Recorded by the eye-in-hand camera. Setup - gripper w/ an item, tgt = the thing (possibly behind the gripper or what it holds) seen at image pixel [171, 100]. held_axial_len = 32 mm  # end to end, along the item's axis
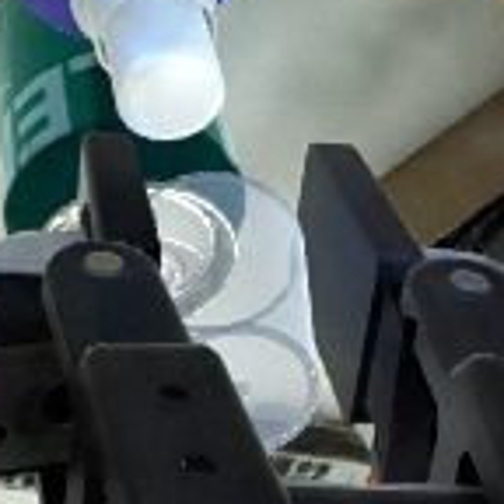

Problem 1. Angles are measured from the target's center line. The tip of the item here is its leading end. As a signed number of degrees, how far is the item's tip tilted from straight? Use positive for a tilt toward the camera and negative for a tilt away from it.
-15°
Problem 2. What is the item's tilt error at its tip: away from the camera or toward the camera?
The tip is off by 15° away from the camera.
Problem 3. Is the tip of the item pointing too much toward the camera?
No
